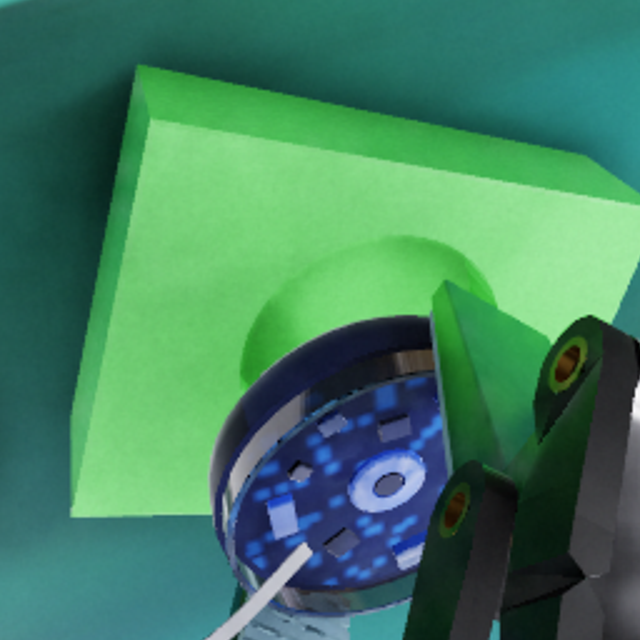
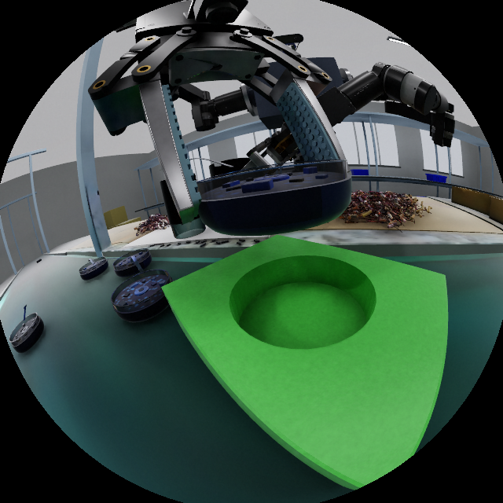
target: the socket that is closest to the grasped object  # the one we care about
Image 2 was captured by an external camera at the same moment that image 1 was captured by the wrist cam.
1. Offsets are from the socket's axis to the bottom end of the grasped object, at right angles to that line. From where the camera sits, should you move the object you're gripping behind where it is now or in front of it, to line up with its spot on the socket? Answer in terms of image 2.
In front

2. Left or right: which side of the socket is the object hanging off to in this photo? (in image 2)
left

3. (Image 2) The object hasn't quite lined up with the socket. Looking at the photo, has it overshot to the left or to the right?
It has overshot to the left.

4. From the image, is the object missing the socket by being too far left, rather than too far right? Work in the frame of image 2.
Yes

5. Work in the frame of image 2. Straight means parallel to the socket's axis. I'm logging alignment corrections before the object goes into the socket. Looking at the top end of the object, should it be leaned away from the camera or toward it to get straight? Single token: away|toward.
away

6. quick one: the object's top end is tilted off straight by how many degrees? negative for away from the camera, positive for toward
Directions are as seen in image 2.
+5°
